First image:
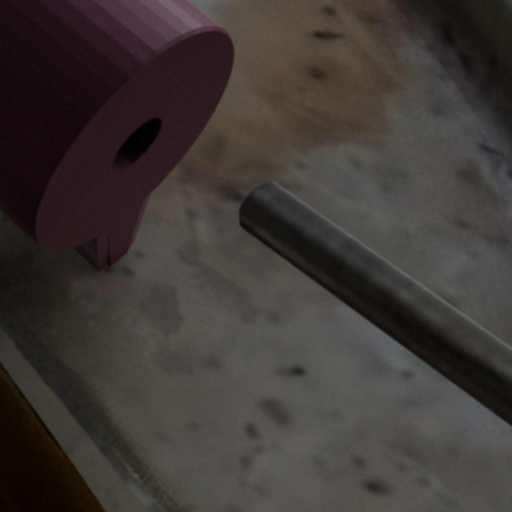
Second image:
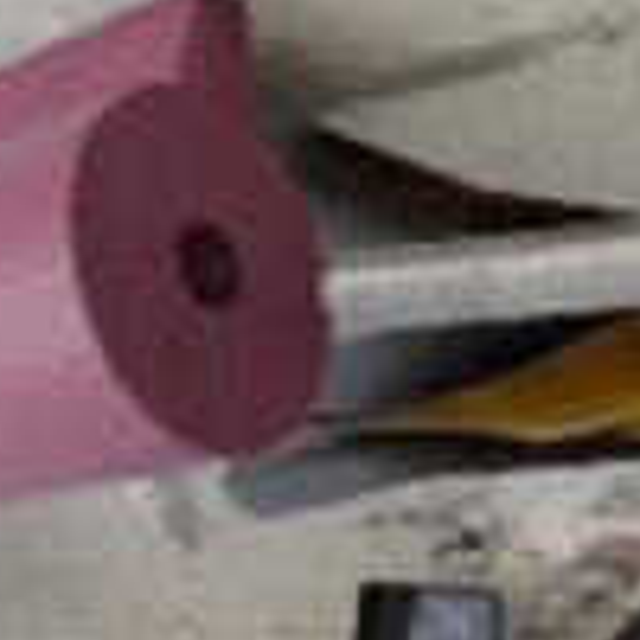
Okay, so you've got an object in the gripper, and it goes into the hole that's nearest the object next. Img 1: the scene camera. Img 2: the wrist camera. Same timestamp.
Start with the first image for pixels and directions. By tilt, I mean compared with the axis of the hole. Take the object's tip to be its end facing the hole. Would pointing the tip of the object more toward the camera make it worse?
No
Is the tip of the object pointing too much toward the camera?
No
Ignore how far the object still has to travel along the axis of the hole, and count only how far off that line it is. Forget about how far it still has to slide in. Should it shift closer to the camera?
No
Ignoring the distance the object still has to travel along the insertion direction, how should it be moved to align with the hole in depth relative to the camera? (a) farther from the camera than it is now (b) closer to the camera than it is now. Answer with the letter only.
a
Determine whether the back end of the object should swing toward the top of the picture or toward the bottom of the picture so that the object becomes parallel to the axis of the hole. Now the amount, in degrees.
Down, 3 degrees
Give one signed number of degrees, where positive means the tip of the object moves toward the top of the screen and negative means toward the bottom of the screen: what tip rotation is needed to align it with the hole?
3
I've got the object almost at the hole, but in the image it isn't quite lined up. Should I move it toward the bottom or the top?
bottom
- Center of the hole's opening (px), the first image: (137, 144)
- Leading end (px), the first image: (251, 199)
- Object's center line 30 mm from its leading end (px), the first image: (434, 339)
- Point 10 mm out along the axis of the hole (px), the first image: (188, 188)
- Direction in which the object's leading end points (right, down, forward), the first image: [-0.63, -0.54, 0.56]
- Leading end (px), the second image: (338, 292)
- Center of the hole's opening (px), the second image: (209, 265)
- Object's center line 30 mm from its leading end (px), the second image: (595, 270)
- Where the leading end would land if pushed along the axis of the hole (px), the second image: (201, 331)
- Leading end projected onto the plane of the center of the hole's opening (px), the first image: (146, 110)
